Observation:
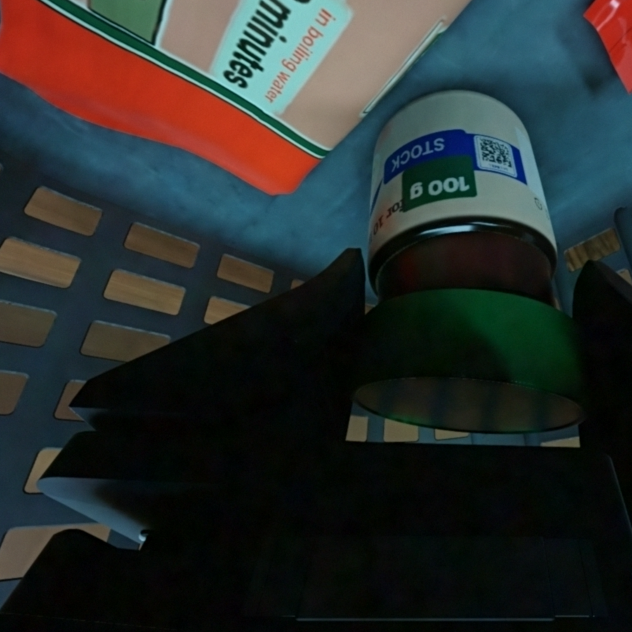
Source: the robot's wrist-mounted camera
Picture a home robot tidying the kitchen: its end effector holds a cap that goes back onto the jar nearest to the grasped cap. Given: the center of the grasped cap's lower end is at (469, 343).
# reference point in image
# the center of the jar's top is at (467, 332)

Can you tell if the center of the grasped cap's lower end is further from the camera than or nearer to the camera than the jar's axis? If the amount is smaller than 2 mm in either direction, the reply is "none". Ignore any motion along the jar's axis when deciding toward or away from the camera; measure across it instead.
nearer
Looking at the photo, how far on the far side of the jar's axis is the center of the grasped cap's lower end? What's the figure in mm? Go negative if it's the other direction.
-8.2
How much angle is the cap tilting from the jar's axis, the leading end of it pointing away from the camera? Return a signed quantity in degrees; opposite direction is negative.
1.0
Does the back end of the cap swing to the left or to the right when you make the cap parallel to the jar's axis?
right
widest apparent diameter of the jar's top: 182 px
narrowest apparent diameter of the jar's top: 73 px
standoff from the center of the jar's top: 7.0 mm
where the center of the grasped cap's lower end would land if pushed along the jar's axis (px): (467, 322)
